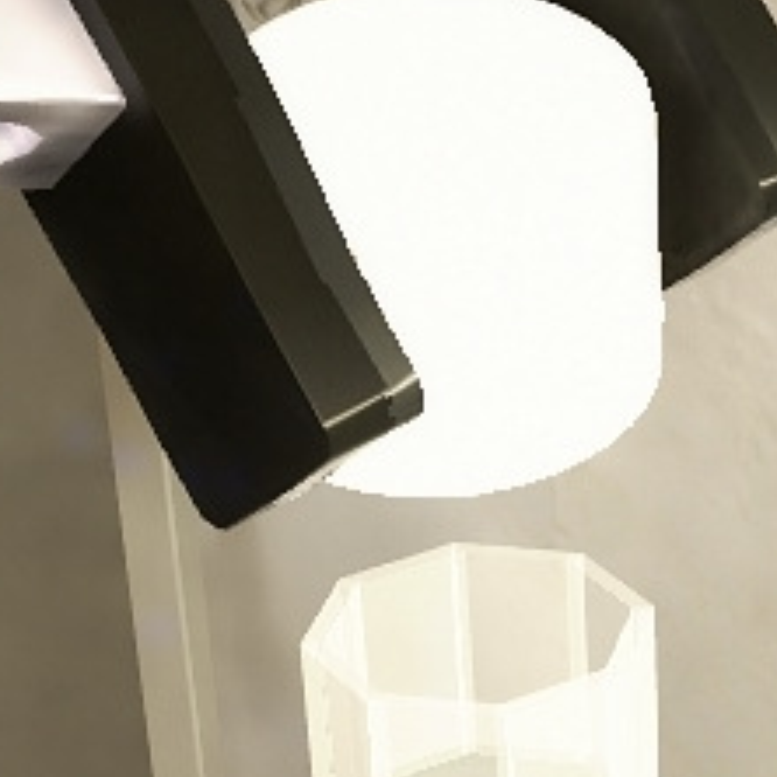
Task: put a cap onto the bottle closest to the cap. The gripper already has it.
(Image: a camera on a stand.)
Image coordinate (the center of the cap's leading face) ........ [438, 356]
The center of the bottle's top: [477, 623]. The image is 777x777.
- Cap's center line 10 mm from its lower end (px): [431, 229]
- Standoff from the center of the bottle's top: 17.9 mm
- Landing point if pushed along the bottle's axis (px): [451, 594]
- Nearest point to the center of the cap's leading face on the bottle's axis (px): [465, 383]
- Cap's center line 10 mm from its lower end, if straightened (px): [431, 213]
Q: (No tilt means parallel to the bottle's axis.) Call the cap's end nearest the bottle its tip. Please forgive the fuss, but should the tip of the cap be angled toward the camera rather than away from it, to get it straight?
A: Yes
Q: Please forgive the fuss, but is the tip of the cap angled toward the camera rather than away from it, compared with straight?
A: No
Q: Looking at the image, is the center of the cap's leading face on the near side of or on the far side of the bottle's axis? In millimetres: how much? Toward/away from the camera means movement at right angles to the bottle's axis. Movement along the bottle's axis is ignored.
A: 4.1 mm to the far side
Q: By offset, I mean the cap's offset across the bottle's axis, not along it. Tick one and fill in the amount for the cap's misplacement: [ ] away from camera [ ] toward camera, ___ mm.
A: Away from camera, 4.1 mm
